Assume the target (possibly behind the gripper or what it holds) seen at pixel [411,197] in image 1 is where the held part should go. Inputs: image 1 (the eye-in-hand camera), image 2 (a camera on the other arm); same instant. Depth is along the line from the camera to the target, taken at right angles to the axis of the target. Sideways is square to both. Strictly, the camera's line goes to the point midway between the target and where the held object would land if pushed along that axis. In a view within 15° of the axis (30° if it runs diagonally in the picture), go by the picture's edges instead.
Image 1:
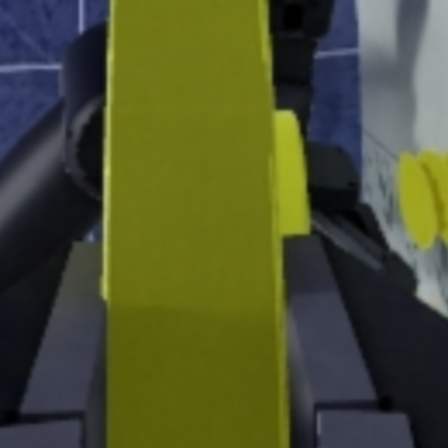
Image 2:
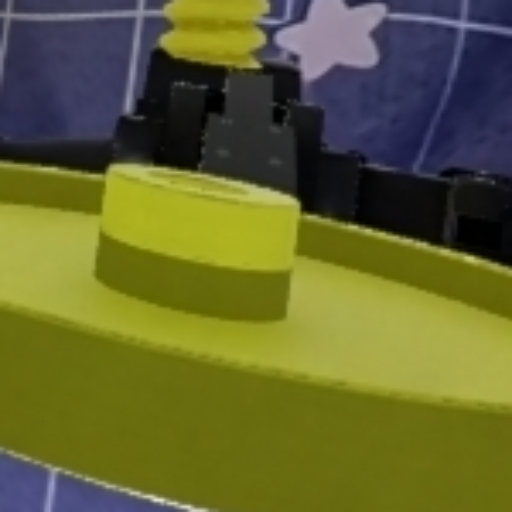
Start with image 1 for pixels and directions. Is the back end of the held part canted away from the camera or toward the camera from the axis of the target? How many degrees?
Away, 3 degrees
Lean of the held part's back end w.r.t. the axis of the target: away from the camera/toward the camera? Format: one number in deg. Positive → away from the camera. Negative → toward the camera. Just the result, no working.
3
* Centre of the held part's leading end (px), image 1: (297, 203)
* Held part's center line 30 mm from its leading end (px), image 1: (166, 206)
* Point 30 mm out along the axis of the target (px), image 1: (284, 202)
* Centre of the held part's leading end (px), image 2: (202, 183)
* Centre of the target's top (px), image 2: (213, 60)
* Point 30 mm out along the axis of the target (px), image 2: (197, 196)
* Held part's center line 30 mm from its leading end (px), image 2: (184, 320)
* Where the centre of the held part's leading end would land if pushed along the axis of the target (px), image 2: (216, 60)
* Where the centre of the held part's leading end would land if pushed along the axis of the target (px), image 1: (414, 198)
